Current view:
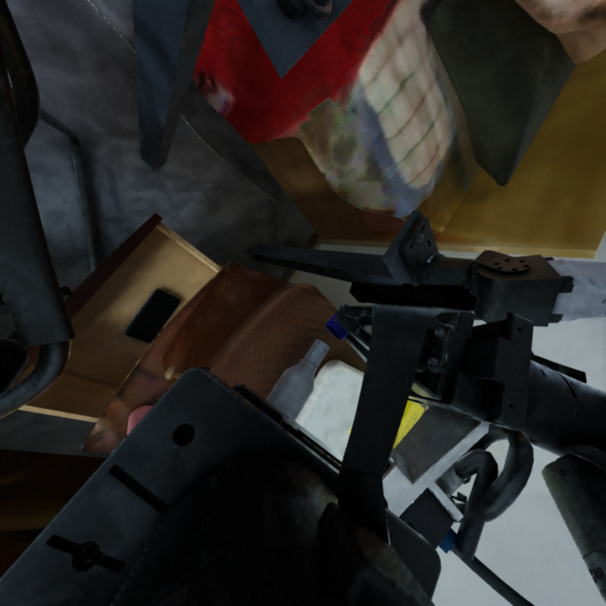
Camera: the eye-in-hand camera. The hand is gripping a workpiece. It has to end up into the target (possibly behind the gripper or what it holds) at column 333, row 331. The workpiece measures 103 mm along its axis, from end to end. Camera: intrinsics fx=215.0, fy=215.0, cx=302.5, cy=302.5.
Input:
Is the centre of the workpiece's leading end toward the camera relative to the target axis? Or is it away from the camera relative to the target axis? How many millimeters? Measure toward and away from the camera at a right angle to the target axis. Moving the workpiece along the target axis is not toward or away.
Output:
Hard to tell from this view: somewhere between 3.0 mm away and 16.0 mm away. I'd look again from closer, or from another side.
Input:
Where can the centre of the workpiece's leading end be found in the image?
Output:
[322, 344]
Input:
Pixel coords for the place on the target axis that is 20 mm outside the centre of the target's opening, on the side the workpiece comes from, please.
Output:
[316, 350]
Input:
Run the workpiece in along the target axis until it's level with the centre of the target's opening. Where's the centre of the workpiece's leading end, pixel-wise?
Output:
[331, 334]
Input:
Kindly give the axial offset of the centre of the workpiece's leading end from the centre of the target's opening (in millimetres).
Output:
10.9
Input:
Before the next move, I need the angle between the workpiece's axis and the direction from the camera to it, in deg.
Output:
76.4
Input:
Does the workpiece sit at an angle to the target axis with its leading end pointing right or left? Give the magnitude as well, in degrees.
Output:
10.4 degrees left
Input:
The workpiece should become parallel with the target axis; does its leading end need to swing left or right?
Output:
right
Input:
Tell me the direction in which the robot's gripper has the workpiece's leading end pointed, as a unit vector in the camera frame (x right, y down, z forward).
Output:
[0.55, -0.76, 0.33]
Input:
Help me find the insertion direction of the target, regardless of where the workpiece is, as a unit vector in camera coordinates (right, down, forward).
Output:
[0.70, -0.68, 0.25]
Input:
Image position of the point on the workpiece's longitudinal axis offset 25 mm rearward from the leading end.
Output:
[305, 371]
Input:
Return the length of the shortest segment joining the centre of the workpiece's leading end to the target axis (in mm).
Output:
10.4
